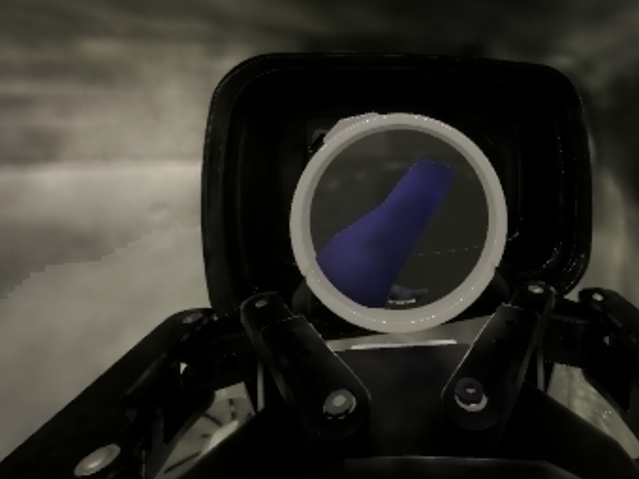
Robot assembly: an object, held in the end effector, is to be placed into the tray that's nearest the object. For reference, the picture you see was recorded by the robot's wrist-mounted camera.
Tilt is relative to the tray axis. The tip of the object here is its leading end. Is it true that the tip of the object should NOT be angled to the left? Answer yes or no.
no

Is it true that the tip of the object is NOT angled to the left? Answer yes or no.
yes

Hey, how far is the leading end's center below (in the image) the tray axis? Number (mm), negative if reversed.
11.1

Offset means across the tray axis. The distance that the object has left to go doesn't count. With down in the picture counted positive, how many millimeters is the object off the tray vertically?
11.1 mm
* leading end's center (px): [396, 221]
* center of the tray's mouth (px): [426, 187]
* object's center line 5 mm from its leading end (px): [395, 224]
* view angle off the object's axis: 13°

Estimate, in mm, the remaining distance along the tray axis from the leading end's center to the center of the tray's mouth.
Can't tell exactly at this size: about 27 to 45 mm. A closer look would help.
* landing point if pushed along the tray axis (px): [385, 208]
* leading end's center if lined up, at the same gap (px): [446, 194]
